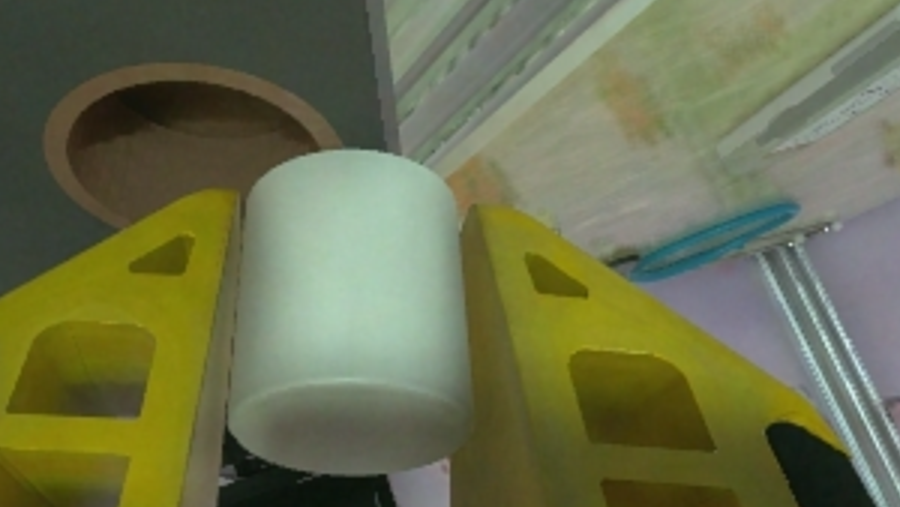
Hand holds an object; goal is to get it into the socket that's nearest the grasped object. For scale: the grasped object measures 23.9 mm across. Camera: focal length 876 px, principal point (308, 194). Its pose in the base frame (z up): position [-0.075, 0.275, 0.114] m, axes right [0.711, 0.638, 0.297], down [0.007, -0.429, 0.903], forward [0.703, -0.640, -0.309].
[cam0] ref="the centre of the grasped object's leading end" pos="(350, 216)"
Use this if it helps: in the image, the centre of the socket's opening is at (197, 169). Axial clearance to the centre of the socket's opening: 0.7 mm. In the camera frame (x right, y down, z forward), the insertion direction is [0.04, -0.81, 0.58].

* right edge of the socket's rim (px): (326, 178)
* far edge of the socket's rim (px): (200, 238)
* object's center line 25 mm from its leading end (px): (350, 427)
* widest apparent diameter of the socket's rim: 262 px
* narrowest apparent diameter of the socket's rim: 155 px
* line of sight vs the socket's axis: 53.4°
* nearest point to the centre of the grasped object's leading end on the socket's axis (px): (196, 174)
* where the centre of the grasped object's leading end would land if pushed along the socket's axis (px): (350, 211)

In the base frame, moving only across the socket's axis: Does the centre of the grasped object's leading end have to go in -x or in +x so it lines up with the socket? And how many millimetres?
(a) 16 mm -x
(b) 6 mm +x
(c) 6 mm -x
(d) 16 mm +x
a

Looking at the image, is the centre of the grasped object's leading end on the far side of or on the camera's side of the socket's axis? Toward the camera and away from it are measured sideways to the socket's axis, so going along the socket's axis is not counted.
far side

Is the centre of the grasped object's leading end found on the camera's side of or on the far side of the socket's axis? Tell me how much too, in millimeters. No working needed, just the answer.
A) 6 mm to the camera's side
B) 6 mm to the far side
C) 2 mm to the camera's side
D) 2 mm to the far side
B

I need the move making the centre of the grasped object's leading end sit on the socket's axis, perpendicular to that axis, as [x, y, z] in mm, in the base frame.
[-15.8, -5.3, -7.5]

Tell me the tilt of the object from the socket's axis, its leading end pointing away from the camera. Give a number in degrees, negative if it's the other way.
0.6

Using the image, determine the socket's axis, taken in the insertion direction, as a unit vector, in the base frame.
[0.43, 0.00, -0.90]

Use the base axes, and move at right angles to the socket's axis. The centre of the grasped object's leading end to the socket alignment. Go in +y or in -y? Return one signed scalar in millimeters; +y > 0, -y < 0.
-5

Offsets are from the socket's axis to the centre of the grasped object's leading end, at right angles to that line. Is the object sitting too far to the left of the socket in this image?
No

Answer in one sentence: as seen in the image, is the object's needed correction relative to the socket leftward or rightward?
Its needed correction is leftward.
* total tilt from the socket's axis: 0.8°
